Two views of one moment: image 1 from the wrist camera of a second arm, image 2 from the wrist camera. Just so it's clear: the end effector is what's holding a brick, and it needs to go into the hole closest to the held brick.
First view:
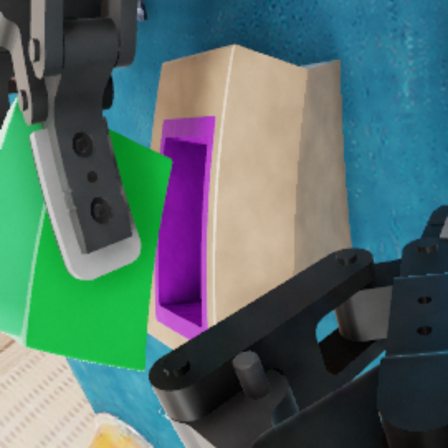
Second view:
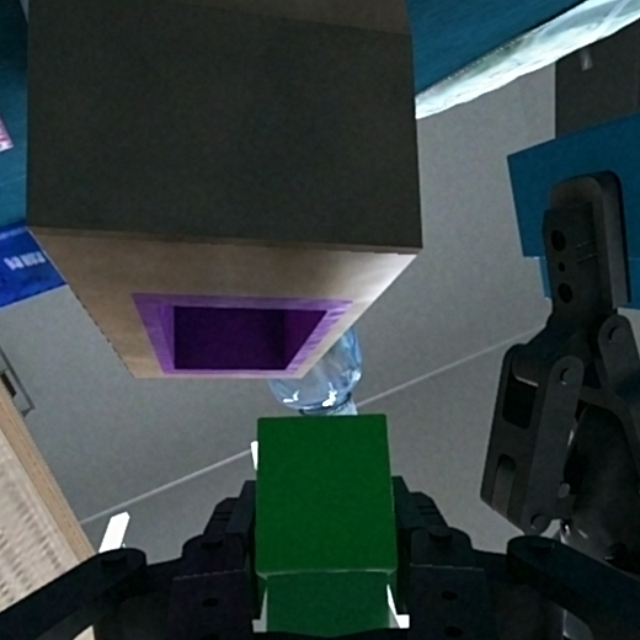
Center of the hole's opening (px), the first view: (178, 227)
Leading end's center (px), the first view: (135, 263)
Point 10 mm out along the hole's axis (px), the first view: (155, 226)
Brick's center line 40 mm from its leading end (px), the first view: (17, 220)
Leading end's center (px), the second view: (322, 453)
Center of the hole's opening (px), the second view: (236, 345)
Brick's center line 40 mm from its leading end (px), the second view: (327, 597)
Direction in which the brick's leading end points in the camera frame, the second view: [-0.03, -0.94, 0.33]
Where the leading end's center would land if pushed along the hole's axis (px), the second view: (319, 354)
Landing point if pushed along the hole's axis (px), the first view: (210, 262)

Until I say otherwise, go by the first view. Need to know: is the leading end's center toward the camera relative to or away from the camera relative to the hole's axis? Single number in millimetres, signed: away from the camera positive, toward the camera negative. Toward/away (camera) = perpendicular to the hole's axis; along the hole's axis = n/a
-23.0

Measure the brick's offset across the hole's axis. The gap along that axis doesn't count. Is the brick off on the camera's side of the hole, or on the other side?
the camera's side

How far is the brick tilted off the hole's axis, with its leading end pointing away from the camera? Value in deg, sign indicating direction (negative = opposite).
-1

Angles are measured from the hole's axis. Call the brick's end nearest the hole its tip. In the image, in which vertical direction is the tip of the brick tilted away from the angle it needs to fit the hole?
Down

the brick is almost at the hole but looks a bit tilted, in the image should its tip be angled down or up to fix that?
its tip should be angled up.

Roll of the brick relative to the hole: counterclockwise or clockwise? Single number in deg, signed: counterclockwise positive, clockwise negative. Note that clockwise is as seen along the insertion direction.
12

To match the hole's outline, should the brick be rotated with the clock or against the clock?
with

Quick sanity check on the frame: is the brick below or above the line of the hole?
Below

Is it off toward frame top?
No

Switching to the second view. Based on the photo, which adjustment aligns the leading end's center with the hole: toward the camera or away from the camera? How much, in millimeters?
Toward, 12.0 mm

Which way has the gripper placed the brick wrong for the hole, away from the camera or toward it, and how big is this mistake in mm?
Away from the camera, 12.0 mm.
